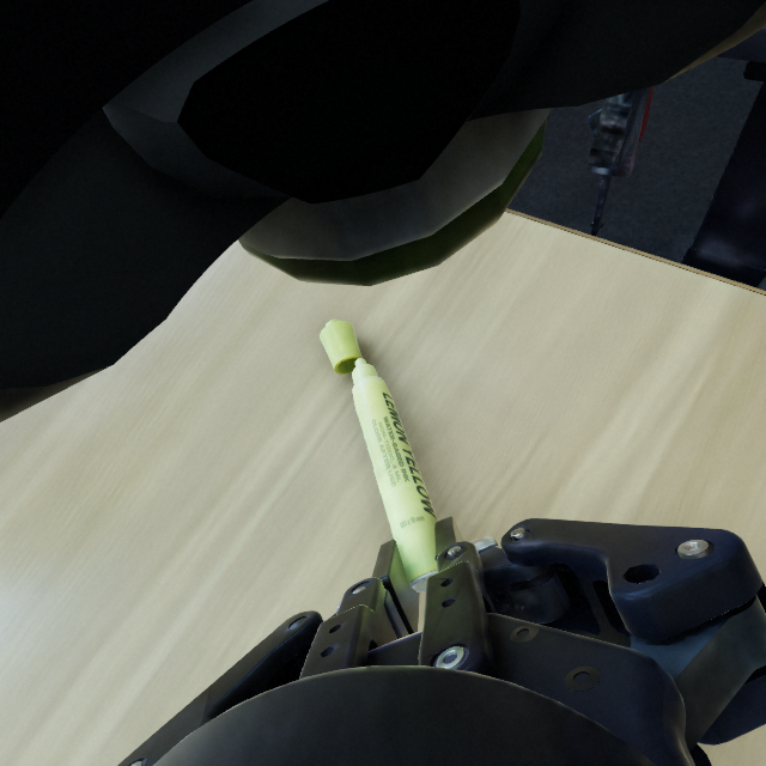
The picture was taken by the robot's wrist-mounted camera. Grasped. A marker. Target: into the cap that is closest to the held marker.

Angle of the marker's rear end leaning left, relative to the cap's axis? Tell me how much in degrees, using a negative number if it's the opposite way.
2.3

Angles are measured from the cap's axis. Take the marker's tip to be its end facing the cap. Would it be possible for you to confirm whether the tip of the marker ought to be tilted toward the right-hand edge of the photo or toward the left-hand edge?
It ought to be tilted toward the left-hand edge.

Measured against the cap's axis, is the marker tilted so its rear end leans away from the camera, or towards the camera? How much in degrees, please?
11.0° towards

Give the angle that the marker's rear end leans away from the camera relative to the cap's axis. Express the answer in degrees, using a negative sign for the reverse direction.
-11.0

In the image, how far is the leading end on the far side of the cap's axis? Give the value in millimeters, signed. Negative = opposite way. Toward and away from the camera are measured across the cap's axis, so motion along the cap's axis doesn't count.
-5.0

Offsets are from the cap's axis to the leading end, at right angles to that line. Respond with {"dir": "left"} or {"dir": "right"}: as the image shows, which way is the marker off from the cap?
{"dir": "right"}
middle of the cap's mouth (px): (349, 365)
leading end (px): (359, 358)
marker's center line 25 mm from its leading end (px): (371, 396)
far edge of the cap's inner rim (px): (351, 371)
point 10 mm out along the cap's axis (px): (355, 381)
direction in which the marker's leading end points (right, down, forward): [-0.27, -0.74, 0.62]
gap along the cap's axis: 1.4 mm
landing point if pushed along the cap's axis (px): (358, 356)
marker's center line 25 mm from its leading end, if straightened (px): (375, 400)
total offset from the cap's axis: 7.8 mm
